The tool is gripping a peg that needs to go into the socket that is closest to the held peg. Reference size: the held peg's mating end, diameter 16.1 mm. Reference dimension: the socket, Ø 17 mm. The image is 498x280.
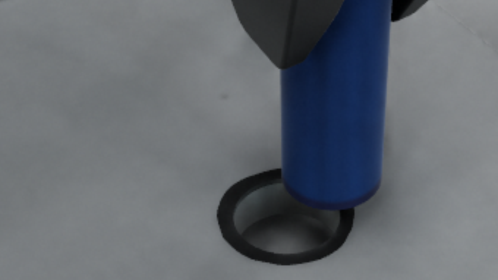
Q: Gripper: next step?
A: Move the peg 7.2 mm to the left and 3.3 mm toward the viewer. Then slide it straight in.
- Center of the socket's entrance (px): [287, 215]
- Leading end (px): [331, 177]
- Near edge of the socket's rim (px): [286, 254]
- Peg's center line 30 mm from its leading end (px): [334, 29]
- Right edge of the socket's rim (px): [340, 214]
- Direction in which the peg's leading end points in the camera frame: [-0.08, 0.68, 0.72]
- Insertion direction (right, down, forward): [-0.07, 0.69, 0.72]
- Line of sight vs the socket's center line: 45°
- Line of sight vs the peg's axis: 46°
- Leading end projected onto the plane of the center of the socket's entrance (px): [331, 200]
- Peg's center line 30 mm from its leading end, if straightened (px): [332, 27]
